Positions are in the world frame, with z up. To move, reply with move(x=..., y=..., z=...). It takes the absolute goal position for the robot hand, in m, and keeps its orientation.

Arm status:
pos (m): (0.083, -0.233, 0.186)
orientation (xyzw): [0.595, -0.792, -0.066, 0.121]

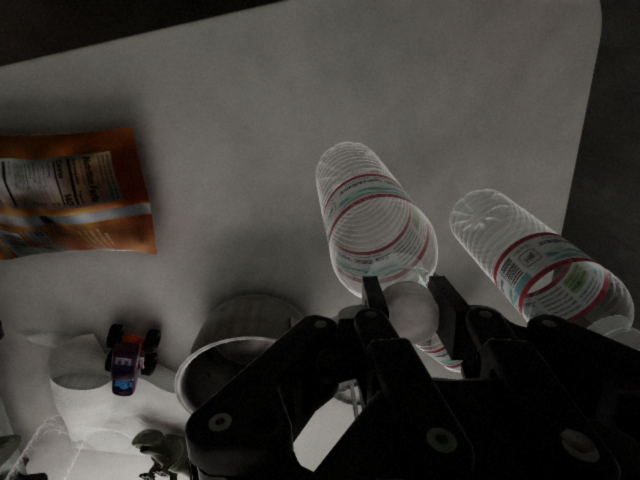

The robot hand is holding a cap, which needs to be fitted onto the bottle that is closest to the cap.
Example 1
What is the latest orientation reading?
[0.595, -0.792, -0.066, 0.121]
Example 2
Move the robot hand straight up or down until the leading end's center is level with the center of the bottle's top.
move(x=0.083, y=-0.233, z=0.173)
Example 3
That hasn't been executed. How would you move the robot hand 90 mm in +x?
move(x=0.173, y=-0.233, z=0.186)
